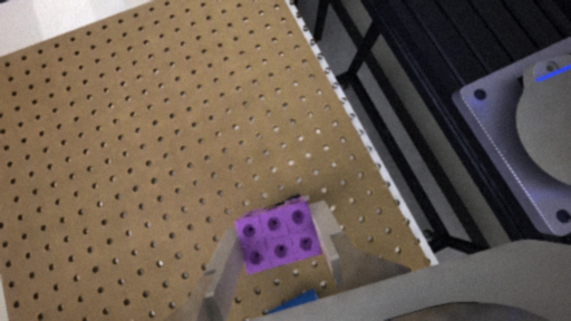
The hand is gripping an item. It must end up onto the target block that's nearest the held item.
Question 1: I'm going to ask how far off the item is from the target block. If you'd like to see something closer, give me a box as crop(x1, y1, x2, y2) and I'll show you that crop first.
crop(220, 160, 340, 280)
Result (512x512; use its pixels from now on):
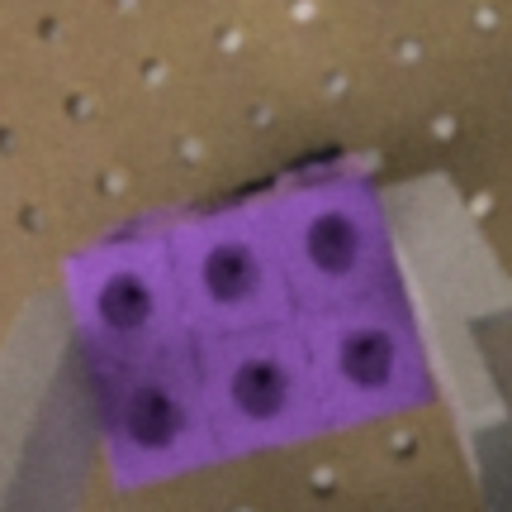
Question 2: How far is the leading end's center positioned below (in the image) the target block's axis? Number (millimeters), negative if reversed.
-0.3
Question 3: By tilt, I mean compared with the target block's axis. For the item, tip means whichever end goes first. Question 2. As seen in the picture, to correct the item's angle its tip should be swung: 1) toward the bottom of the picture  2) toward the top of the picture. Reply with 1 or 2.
1
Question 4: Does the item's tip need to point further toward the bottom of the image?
Yes
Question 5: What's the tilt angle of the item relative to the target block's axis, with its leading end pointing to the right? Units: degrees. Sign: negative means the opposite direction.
1
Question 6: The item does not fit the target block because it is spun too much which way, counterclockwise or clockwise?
clockwise
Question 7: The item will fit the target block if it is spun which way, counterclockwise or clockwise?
counterclockwise
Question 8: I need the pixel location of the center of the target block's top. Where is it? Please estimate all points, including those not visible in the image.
[273, 265]
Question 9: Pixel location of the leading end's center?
[259, 274]
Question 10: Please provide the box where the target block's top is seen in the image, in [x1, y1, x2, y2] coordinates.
[137, 141, 410, 394]
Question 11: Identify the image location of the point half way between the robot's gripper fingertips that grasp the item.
[248, 272]
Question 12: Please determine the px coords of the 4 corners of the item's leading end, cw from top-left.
[114, 221], [357, 152], [407, 329], [159, 399]
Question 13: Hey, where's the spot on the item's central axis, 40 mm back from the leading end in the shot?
[245, 330]
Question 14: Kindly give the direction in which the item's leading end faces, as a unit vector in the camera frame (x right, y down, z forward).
[0.04, 0.10, 0.99]
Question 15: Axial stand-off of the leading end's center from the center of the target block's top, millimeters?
Hard to tell from nearly end-on: roughly 0 to 17 mm. A side view would settle it.
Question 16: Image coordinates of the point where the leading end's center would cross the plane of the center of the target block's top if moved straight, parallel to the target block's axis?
[261, 263]
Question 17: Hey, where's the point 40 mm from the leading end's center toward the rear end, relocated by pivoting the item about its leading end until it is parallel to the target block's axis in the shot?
[249, 320]
